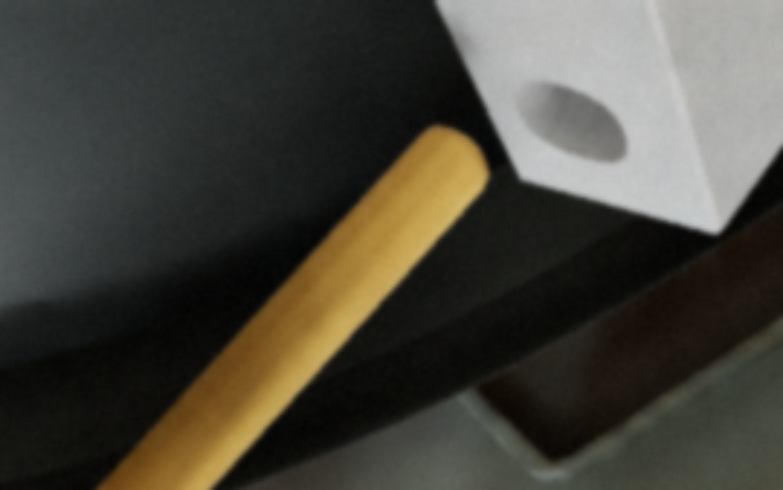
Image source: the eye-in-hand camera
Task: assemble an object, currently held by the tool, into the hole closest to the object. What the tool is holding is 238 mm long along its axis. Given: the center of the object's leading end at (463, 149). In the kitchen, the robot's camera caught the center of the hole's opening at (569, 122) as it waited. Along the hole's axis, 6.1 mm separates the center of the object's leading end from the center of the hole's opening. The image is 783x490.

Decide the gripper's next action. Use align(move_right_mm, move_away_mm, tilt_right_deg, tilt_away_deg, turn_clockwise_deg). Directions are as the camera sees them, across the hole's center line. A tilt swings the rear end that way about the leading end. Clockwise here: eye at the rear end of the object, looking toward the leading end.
align(6.2, -0.7, 9, 1, 0)
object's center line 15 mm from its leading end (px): (342, 282)
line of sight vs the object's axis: 68°
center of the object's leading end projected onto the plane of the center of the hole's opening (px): (505, 88)
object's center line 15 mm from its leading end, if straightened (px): (362, 297)
